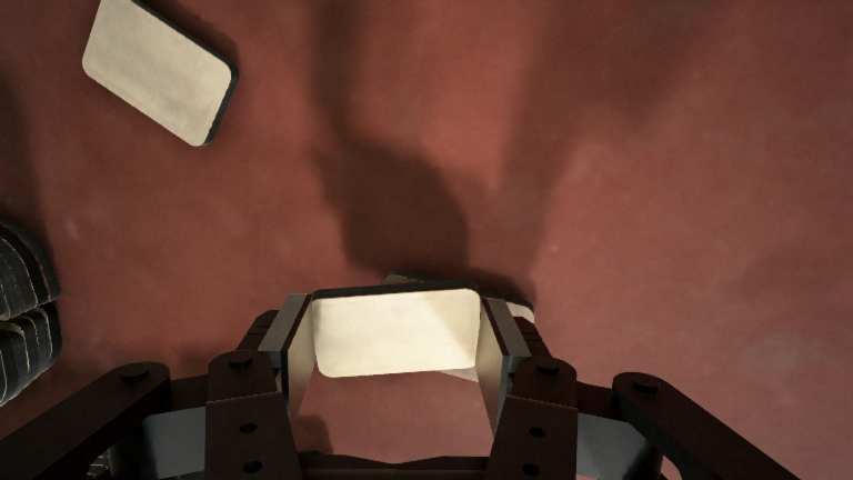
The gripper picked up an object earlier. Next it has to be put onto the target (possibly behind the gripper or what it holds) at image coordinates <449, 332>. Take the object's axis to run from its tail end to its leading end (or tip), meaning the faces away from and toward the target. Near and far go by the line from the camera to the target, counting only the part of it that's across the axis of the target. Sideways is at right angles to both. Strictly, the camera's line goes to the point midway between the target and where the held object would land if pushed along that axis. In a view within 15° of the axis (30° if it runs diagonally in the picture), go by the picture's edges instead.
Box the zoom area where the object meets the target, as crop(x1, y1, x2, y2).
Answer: crop(220, 50, 650, 480)
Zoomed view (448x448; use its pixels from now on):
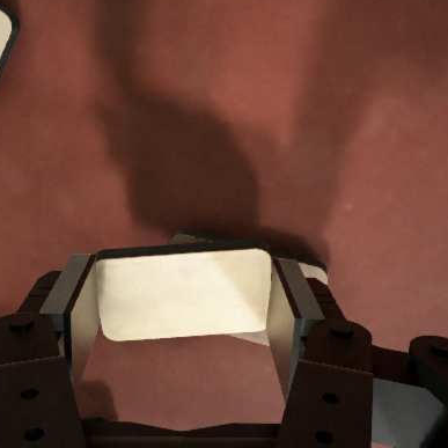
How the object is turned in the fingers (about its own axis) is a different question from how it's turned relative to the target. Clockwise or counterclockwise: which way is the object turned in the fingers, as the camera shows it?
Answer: counterclockwise
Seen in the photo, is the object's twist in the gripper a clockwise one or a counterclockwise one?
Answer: It's a counterclockwise twist.
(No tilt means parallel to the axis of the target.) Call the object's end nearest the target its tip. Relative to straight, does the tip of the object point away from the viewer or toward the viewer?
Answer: toward
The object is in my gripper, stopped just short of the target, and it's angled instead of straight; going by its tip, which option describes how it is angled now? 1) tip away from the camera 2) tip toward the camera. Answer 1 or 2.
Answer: 2
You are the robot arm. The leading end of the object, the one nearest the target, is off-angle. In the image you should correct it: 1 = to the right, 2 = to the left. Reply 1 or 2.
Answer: 1
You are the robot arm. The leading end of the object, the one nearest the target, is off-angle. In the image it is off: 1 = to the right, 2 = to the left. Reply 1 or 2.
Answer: 2
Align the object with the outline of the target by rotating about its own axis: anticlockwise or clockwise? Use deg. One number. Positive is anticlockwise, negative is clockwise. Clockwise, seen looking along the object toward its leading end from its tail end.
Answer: -12
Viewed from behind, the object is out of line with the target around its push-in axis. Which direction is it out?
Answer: Counterclockwise
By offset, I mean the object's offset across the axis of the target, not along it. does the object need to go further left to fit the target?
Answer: no
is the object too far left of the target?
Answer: yes
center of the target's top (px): (239, 294)
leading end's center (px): (184, 285)
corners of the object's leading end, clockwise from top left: (89, 250), (268, 237), (270, 318), (107, 330)
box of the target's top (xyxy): [156, 230, 331, 358]
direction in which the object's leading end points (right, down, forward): [-0.03, -0.50, 0.87]
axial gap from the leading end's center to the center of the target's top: 11.5 mm
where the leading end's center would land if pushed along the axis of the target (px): (195, 270)
